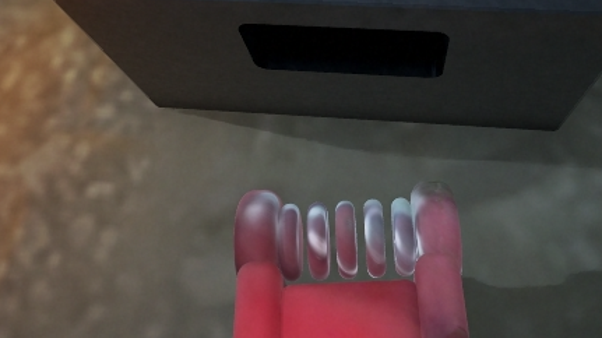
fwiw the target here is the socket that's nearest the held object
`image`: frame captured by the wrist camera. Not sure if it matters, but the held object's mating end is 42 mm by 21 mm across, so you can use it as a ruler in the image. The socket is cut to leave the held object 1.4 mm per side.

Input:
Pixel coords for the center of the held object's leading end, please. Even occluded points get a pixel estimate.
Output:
(345, 190)
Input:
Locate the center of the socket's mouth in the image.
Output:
(344, 52)
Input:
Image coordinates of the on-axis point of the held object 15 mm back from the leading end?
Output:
(348, 261)
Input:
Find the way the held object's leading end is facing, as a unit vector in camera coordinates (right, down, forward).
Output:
[-0.02, -0.83, 0.56]
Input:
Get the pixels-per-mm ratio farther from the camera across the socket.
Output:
1.9
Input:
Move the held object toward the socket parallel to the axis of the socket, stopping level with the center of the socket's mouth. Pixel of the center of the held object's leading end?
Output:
(357, 54)
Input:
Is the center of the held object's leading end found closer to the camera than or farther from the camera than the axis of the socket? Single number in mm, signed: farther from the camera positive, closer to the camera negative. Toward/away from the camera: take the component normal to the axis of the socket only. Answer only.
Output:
0
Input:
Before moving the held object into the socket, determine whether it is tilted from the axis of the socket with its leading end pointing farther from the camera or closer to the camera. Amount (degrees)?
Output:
12° farther
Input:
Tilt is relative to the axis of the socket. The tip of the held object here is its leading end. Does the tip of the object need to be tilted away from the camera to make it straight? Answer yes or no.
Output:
no
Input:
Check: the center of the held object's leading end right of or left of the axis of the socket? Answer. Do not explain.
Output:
Right
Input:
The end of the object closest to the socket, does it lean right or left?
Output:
It leans left.
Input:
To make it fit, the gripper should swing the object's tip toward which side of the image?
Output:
Right
